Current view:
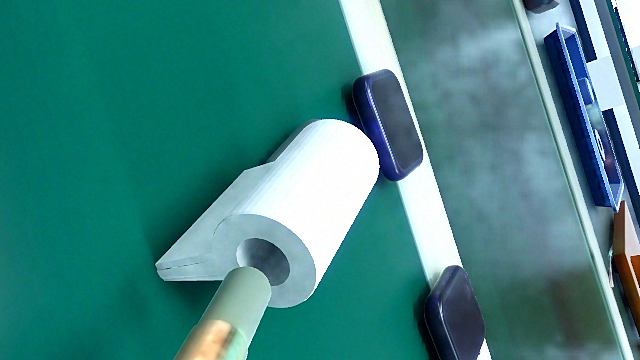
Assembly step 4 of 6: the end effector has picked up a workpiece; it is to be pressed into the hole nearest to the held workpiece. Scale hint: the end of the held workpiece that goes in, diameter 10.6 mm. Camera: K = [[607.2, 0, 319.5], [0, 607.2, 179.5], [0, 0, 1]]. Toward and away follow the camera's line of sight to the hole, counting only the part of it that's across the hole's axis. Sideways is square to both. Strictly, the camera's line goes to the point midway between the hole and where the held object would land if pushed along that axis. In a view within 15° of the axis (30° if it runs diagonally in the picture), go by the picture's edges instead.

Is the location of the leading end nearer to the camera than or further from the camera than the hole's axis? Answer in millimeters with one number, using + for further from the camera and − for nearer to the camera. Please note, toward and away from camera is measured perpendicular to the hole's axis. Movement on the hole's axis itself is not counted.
-3.5
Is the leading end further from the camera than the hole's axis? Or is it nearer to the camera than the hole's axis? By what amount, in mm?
3.5 mm nearer
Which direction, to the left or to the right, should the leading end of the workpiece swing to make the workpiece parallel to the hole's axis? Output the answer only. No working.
Right
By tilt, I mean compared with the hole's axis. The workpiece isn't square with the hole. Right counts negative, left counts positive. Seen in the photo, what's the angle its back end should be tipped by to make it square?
5°
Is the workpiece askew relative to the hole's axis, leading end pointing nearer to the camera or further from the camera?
Further
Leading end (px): [249, 284]
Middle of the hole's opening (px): [262, 262]
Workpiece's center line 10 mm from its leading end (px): [233, 315]
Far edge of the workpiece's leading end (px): [238, 300]
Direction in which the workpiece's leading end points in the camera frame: [0.19, -0.42, 0.89]
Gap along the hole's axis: 10.4 mm
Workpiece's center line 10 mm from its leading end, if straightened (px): [225, 317]
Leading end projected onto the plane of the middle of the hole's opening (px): [271, 253]
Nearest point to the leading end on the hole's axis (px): [241, 293]
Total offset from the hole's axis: 3.6 mm
